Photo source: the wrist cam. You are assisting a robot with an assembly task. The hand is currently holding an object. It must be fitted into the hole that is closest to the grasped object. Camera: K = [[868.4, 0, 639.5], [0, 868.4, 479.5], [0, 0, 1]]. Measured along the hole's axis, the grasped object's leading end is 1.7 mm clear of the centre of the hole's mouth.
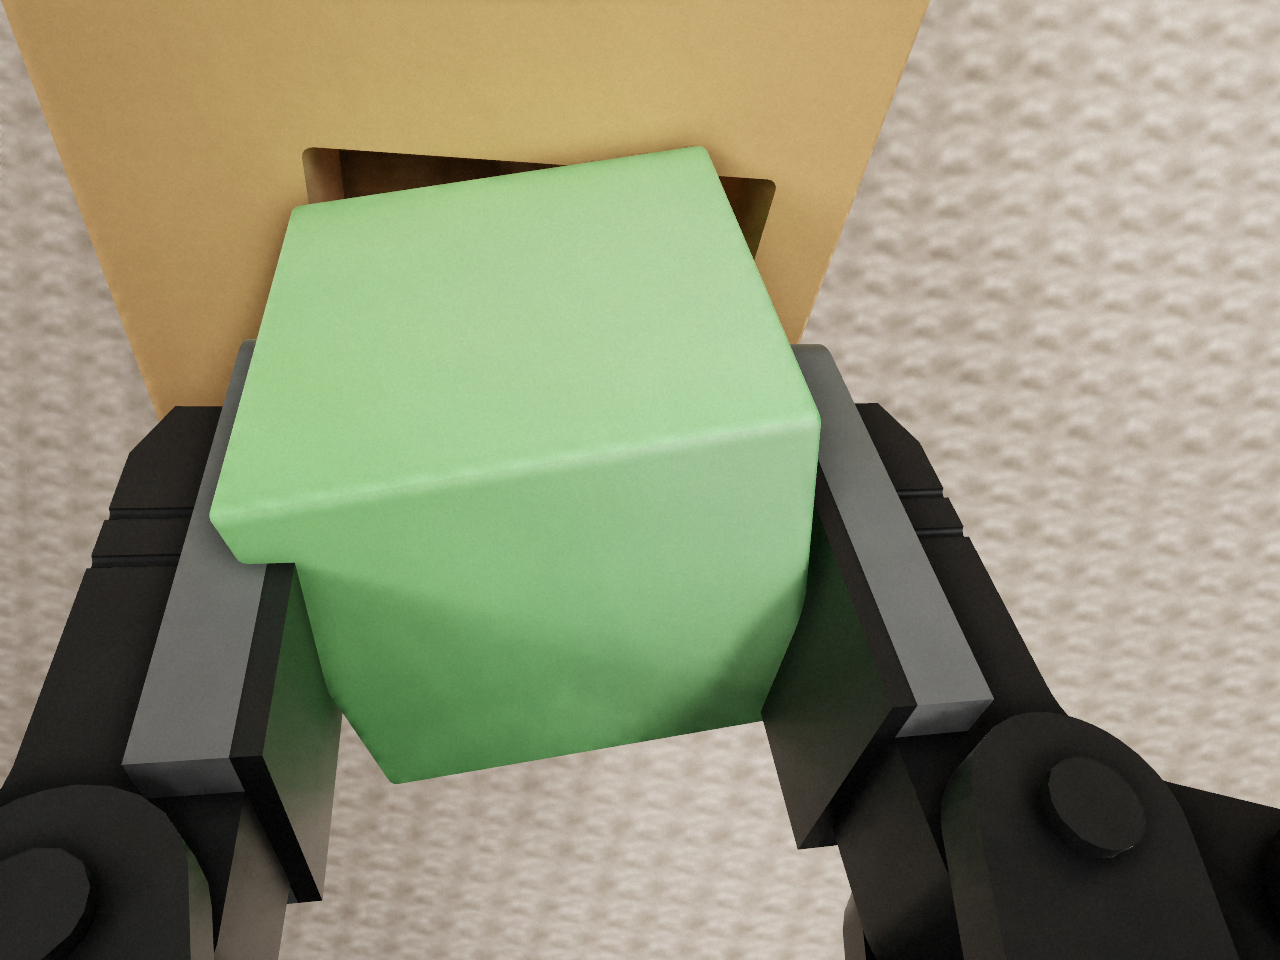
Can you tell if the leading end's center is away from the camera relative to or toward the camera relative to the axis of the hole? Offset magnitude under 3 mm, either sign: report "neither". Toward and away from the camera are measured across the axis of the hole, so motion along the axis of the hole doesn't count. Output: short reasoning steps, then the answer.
Leading end at (535, 340), hole at (537, 345)
Gap along the axis ≈ 1.7 mm
Pushed straight in, it lands at (534, 328)
Its miss has a component of 16.8 px toward the camera
Scale that way ≈ 7.46 px/mm
Offset = 16.8 / 7.46 = 2.3 mm
Final answer: neither

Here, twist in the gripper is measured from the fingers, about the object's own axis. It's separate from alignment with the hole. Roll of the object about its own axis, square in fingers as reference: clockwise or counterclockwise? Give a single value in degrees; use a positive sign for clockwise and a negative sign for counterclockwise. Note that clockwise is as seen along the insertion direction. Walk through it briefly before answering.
Across its leading end, its midline runs from (357, 368) to (711, 312)
Square in the fingers, that would run from (349, 337) to (709, 342)
So it's rolled about 12° counterclockwise
Final answer: -12

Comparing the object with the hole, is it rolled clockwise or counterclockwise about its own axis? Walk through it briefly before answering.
Across its leading end, its midline runs from (357, 368) to (711, 312)
Matched to the hole, that would run from (348, 333) to (708, 345)
So it's rolled about 13° counterclockwise
Final answer: Counterclockwise

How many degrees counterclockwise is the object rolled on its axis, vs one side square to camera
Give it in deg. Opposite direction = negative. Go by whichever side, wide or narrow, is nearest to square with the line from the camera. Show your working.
Across its leading end, its midline runs from (357, 368) to (711, 312)
Square to the camera, that would run from (352, 354) to (711, 326)
So it's rolled about 6° counterclockwise
Final answer: 6

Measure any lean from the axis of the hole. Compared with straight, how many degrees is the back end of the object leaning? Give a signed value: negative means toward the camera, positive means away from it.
-4°

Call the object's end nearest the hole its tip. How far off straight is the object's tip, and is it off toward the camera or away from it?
4°, away from the camera

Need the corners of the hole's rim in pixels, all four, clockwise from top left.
(300, 146), (778, 180), (689, 473), (349, 474)

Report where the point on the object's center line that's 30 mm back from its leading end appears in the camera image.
(558, 574)

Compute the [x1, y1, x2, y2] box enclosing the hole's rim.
[300, 146, 778, 474]

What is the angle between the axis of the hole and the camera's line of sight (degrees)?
41 degrees

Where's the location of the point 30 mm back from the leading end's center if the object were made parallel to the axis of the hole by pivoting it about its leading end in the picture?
(558, 592)
